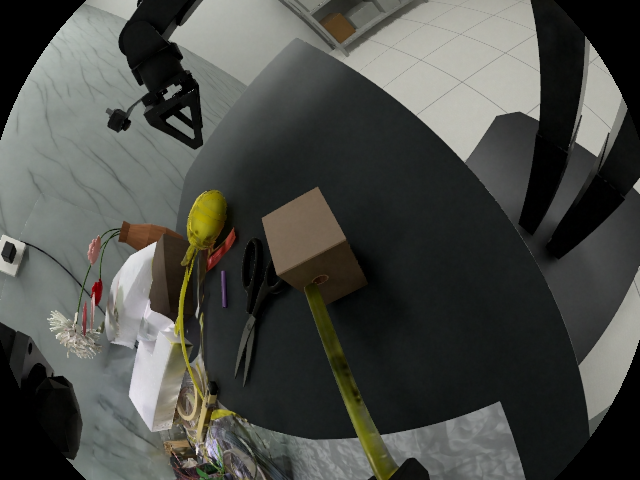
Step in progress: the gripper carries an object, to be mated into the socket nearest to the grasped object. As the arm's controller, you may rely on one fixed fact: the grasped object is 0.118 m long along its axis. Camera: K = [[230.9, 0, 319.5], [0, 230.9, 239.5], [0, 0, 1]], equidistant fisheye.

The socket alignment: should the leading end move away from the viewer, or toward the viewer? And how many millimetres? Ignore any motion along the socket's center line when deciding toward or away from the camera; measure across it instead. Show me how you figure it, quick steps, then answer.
Leading end at (310, 285), socket at (320, 279)
Gap along the axis ≈ 1.7 mm
Pushed straight in, it lands at (309, 282)
Its miss has a component of 1.5 px toward the viewer
Scale that way ≈ 0.81 px/mm
Offset = 1.5 / 0.81 = 1.9 mm
Answer: 1.9 mm away
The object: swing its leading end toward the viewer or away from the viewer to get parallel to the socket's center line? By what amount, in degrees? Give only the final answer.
8° toward
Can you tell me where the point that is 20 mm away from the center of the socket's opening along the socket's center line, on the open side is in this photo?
(333, 312)
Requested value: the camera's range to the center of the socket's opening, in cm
12.6 cm
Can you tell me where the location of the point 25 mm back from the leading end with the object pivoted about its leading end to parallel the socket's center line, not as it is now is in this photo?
(326, 327)
